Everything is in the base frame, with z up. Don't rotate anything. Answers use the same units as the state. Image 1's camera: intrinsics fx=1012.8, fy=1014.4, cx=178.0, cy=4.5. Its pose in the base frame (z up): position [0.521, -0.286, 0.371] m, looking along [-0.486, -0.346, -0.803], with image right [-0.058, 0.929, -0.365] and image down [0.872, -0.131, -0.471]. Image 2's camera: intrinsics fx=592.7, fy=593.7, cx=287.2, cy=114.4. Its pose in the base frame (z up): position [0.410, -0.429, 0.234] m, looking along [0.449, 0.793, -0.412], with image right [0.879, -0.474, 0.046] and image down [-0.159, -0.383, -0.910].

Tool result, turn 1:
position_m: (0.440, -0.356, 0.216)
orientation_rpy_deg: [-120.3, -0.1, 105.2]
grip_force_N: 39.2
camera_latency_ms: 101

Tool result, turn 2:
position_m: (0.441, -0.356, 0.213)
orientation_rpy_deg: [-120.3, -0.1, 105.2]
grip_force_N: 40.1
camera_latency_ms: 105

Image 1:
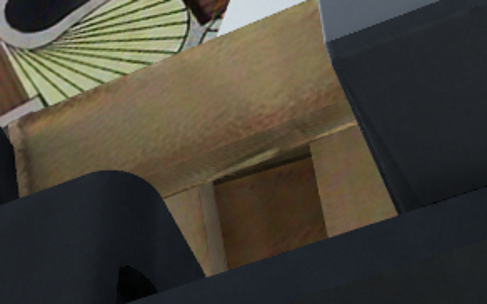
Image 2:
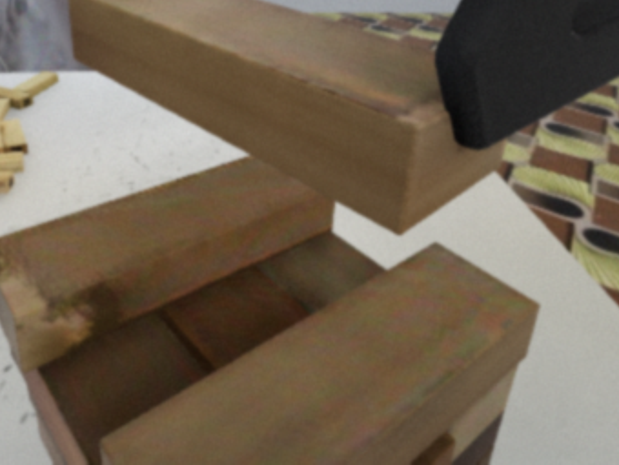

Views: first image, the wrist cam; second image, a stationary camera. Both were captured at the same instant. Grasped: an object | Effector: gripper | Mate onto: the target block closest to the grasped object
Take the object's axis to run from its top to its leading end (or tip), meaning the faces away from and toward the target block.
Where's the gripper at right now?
(0.441, -0.356, 0.213)

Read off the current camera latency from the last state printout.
105 ms

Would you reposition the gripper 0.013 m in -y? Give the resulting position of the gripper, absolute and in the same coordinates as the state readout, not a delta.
(0.441, -0.369, 0.213)

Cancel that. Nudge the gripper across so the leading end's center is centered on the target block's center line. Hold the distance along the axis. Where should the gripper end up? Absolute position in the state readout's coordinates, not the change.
(0.443, -0.354, 0.213)

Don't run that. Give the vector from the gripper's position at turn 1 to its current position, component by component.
(0.001, 0.000, -0.003)
